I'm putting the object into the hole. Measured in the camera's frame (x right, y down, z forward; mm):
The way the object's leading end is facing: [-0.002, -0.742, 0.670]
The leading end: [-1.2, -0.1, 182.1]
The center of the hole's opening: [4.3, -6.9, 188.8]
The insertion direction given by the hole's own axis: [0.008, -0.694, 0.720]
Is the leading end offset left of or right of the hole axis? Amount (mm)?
5.4 mm left

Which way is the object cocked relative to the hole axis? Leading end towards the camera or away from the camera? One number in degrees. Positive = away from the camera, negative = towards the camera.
-4

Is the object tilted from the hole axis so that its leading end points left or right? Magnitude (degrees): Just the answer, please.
1° left
